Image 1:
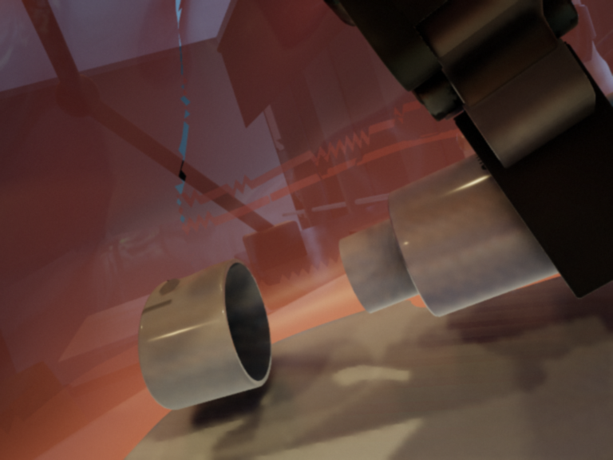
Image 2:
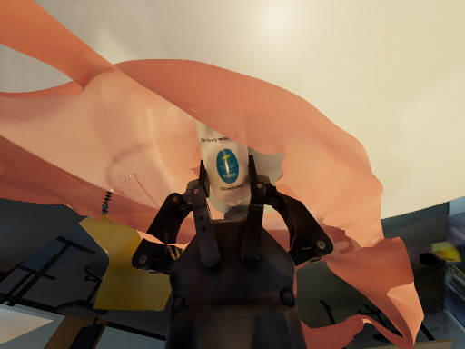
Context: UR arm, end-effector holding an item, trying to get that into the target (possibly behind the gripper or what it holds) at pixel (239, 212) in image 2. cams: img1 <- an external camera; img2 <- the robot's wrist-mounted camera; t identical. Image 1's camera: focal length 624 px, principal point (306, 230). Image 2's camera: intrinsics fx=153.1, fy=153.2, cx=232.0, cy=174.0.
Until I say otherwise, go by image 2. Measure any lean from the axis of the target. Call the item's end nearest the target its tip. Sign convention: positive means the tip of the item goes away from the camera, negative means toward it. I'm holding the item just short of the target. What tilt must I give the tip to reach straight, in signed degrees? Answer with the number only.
-9

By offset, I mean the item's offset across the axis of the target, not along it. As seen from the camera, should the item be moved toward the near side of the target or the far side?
far

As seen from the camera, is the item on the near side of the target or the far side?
near

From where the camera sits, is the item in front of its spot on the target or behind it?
in front

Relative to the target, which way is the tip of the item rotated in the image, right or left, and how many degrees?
Left, 8 degrees

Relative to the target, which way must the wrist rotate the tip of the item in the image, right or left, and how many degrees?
Right, 8 degrees

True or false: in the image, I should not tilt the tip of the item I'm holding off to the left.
True
